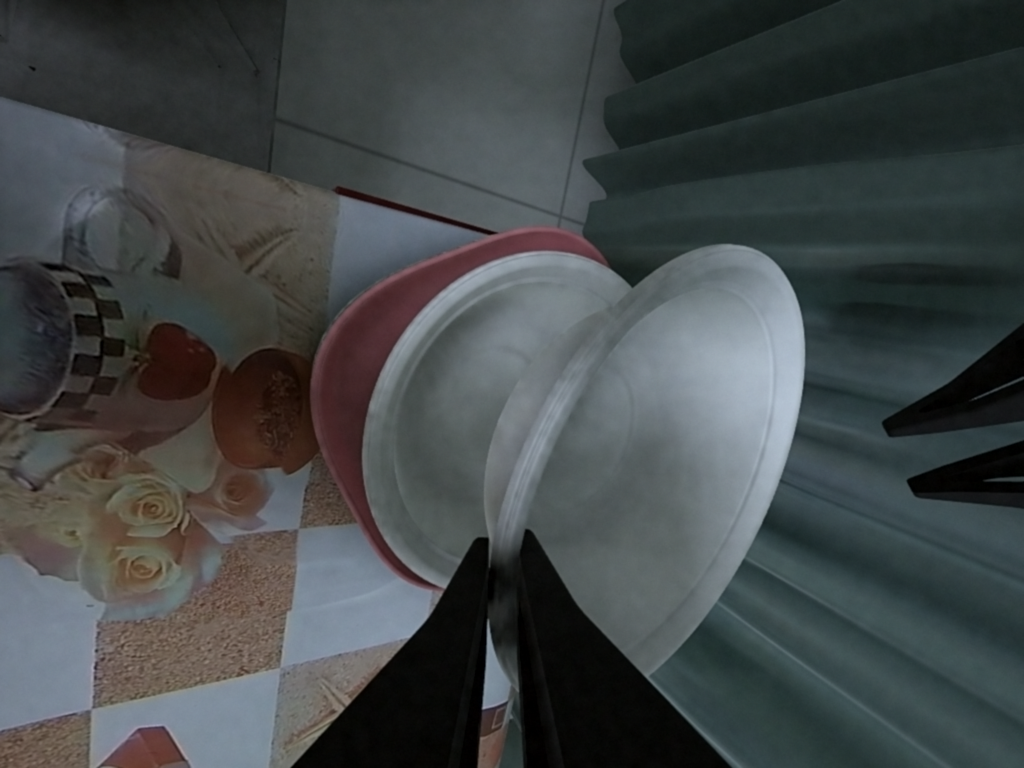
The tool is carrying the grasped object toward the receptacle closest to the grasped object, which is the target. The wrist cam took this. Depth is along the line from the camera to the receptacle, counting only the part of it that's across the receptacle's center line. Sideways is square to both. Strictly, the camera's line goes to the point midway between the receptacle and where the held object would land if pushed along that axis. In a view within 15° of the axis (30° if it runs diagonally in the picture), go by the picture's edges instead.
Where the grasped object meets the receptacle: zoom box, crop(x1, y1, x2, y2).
crop(200, 90, 800, 690)
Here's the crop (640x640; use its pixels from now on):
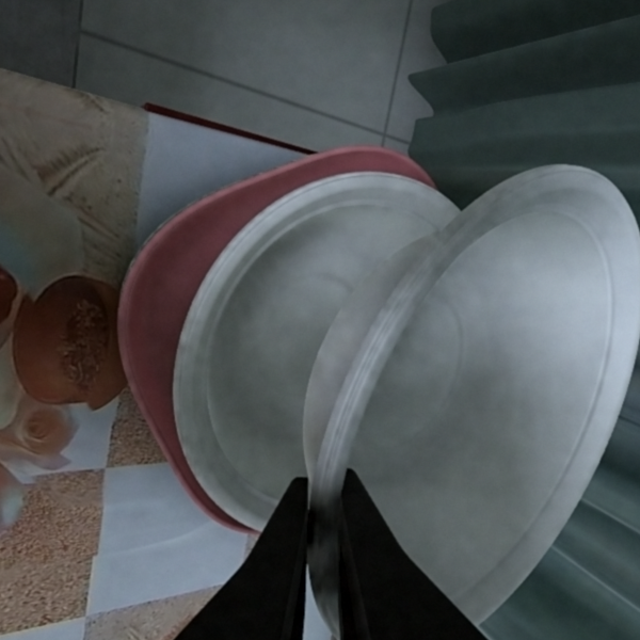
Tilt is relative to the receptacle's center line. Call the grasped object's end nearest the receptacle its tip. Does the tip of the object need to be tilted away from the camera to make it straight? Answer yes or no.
yes
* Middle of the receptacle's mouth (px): (369, 368)
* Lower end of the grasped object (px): (405, 370)
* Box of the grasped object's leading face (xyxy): [310, 254, 479, 477]
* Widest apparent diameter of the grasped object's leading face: 238 px
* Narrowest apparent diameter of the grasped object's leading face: 146 px
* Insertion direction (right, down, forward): [-0.51, -0.24, 0.83]
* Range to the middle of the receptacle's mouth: 18.1 cm
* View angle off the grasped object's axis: 53°
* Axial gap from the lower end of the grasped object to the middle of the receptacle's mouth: 17.4 mm
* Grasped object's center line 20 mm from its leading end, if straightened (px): (447, 392)
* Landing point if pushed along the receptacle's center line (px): (374, 354)
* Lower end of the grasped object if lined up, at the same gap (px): (399, 386)
